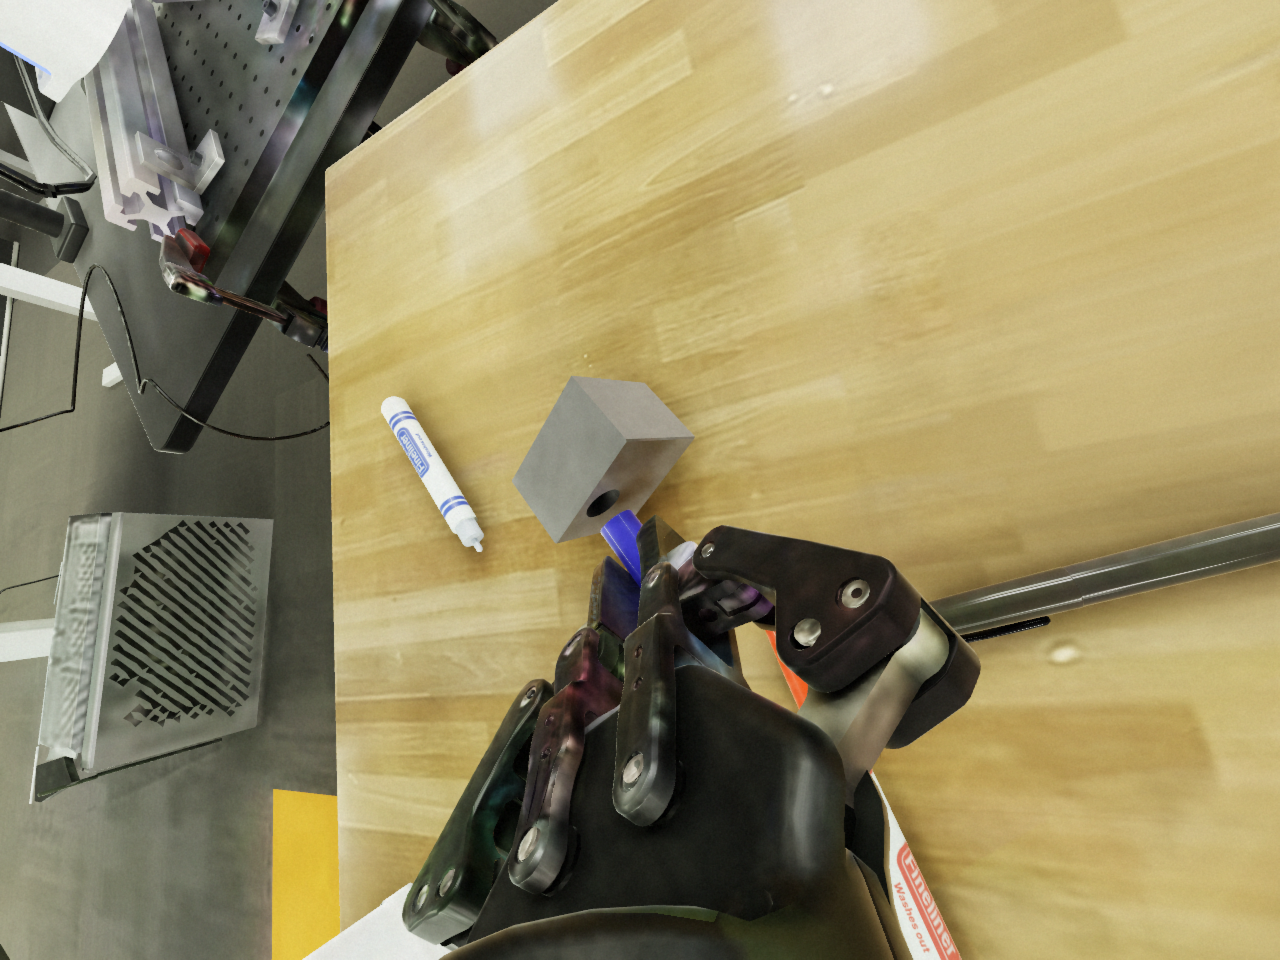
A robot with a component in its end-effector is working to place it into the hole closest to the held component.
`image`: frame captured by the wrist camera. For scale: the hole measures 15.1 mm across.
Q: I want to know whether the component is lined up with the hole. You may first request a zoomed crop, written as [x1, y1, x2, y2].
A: [560, 480, 670, 590]
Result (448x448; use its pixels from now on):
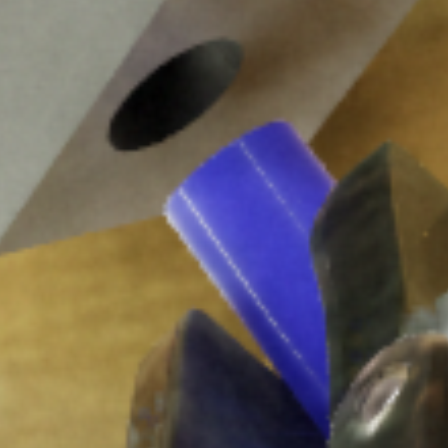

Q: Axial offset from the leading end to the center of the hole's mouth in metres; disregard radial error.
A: 0.0075 m

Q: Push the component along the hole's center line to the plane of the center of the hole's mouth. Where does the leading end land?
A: (182, 109)

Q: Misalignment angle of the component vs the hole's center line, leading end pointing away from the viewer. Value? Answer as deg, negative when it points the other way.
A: -7

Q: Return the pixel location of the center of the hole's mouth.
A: (176, 95)

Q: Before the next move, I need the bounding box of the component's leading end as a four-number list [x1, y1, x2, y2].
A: [163, 118, 290, 215]

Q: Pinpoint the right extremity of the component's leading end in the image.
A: (290, 121)

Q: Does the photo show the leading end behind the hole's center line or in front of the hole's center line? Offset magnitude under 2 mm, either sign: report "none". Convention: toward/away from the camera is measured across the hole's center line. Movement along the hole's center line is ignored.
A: Behind

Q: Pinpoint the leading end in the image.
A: (227, 167)

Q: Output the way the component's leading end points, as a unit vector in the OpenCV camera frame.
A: [-0.59, -0.76, 0.28]

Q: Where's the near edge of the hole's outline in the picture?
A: (155, 69)

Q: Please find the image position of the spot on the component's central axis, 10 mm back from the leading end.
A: (290, 253)

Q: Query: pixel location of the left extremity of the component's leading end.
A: (164, 214)

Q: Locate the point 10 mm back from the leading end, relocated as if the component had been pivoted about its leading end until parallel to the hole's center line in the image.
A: (290, 248)

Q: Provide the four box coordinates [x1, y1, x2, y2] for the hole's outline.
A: [108, 38, 243, 150]

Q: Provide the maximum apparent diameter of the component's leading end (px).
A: 155 px

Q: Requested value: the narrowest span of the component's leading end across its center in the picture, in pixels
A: 38 px
